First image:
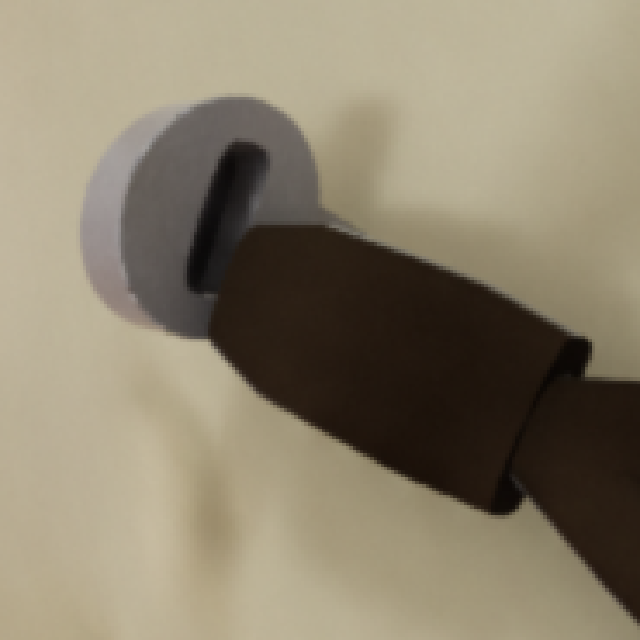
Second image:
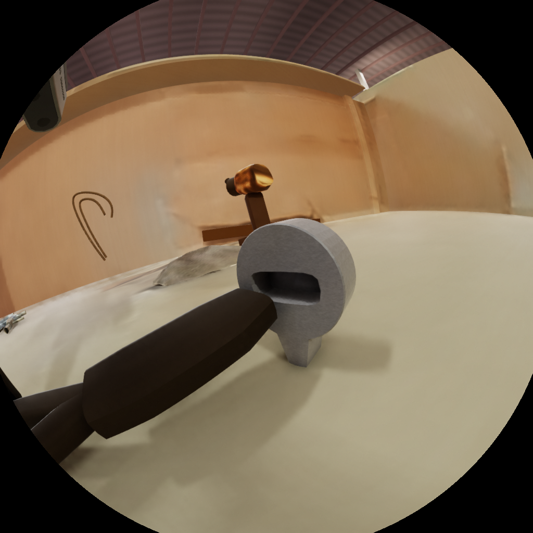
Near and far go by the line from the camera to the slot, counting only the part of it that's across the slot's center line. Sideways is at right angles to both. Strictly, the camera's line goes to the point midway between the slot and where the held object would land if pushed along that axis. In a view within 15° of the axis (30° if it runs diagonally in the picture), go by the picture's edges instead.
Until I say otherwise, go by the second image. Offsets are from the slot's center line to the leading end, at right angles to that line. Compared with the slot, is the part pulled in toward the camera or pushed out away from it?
Pushed out
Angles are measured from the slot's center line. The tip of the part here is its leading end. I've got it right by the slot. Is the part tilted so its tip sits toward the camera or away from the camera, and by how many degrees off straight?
Tip toward the camera, 8.0°
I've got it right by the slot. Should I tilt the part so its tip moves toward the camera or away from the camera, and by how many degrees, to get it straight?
Tip away from the camera, 8.0°
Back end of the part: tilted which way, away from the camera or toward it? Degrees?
Away from the camera, 8.0°
